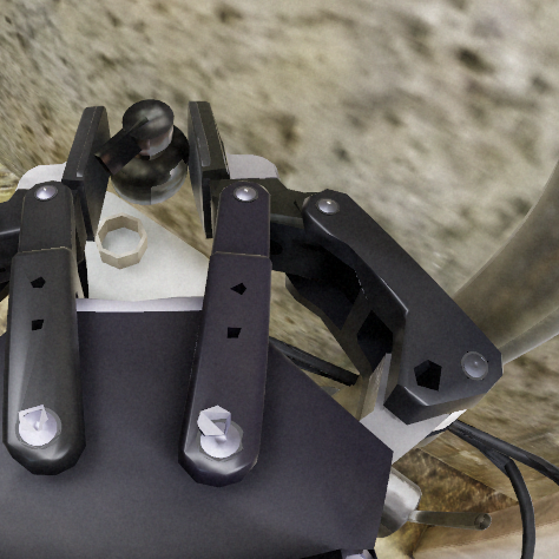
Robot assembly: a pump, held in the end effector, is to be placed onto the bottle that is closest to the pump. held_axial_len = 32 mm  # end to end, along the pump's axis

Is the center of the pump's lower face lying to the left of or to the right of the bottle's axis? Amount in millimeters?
11.8 mm right
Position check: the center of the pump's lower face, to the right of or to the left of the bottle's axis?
right
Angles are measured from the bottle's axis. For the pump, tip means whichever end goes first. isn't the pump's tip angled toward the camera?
no
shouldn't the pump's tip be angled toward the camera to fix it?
yes
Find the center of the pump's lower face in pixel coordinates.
(148, 172)
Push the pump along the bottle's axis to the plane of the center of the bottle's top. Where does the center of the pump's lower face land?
(150, 219)
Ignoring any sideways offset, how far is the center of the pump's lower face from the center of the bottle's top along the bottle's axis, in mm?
28.3 mm
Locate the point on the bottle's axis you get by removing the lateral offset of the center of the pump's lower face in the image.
(113, 188)
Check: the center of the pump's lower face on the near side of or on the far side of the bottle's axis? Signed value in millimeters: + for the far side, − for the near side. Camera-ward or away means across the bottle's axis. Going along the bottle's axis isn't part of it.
5.6
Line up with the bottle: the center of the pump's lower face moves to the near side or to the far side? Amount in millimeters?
5.6 mm to the near side
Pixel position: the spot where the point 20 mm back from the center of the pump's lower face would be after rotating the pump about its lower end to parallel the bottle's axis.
(147, 129)
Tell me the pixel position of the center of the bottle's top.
(120, 234)
